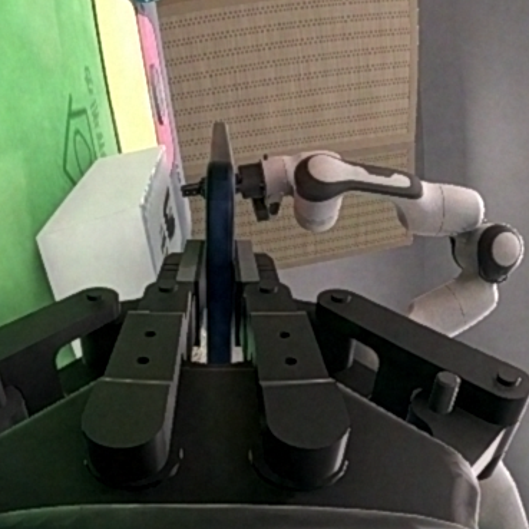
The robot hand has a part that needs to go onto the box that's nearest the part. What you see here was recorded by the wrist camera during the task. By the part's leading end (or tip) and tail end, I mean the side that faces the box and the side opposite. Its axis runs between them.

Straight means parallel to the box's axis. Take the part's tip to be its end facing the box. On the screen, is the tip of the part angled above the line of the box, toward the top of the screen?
Yes
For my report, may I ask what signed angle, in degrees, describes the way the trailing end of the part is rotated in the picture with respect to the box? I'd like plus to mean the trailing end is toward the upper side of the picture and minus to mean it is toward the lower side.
-10°
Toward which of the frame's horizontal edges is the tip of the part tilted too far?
Toward the top edge
